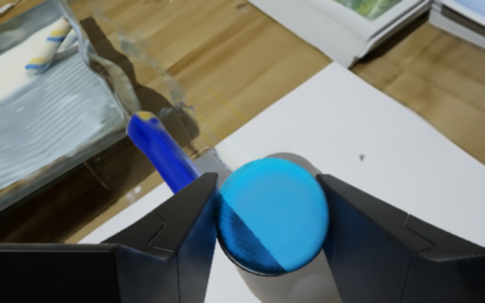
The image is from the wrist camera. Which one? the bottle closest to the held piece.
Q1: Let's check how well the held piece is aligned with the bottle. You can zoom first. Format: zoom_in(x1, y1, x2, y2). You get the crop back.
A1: zoom_in(170, 83, 390, 303)
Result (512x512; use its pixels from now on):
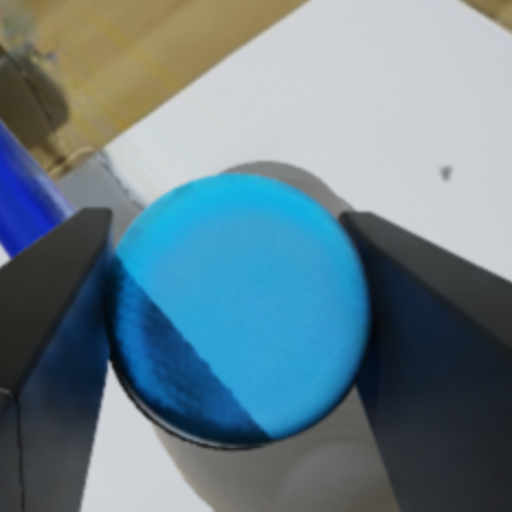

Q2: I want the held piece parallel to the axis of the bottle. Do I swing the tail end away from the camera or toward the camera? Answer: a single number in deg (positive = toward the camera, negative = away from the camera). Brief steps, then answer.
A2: Bottom at x=225, y=321
10 mm back along its center line: x=235, y=309
If it were straight, that would be at x=213, y=292
The difference has a component of 20.8 px toward the camera
At about 7.82 px/mm, that's 20.8 / 7.82 = 2.7 mm
Its tail end leans asin(2.7 / 10) = 16° that way, so its bottom points away from the camera
=> -16

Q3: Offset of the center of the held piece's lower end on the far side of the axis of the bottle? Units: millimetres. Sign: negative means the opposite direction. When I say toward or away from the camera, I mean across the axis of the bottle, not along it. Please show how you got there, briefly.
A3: Bottom at x=225, y=321, bottle at x=259, y=235
Gap along the axis ≈ 8.2 mm
Pushed straight on, it lands at x=234, y=342
Its miss has a component of 94.8 px toward the camera
Scale that way ≈ 6.48 px/mm
Offset = 94.8 / 6.48 = 14.6 mm
=> -14.6

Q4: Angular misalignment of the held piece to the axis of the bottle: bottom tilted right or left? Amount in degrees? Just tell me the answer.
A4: Left, 11 deg

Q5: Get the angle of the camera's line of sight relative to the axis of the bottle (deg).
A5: 27 deg

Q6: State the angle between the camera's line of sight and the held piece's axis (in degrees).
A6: 11 deg

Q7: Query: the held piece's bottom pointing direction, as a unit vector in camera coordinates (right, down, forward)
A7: [-0.05, 0.33, 0.94]

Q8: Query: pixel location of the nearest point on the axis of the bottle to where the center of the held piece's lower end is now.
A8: x=253, y=209

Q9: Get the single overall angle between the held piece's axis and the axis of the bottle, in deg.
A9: 19 deg

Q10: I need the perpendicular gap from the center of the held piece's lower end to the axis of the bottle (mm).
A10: 16.7 mm
